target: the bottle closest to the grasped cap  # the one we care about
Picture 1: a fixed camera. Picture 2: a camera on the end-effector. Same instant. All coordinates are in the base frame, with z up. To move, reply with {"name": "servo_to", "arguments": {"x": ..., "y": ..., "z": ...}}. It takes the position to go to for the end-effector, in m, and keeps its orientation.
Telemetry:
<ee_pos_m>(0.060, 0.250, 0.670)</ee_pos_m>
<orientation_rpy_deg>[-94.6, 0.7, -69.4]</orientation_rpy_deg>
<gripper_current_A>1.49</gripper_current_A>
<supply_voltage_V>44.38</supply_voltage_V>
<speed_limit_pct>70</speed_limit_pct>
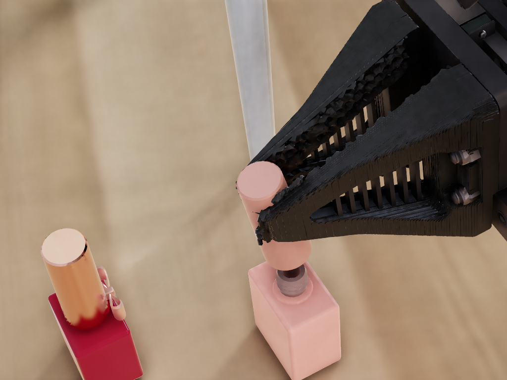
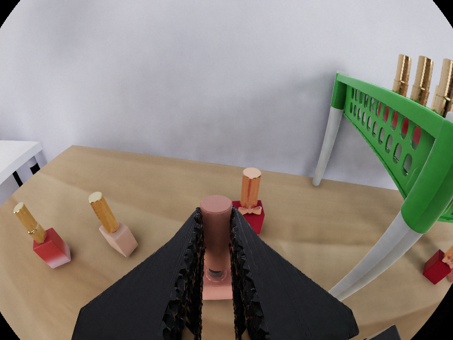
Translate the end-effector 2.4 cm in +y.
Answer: {"name": "servo_to", "arguments": {"x": 0.060, "y": 0.274, "z": 0.670}}
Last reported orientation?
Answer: [-94.6, 0.7, -69.4]
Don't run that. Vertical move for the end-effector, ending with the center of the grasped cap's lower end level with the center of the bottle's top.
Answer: {"name": "servo_to", "arguments": {"x": 0.060, "y": 0.250, "z": 0.660}}
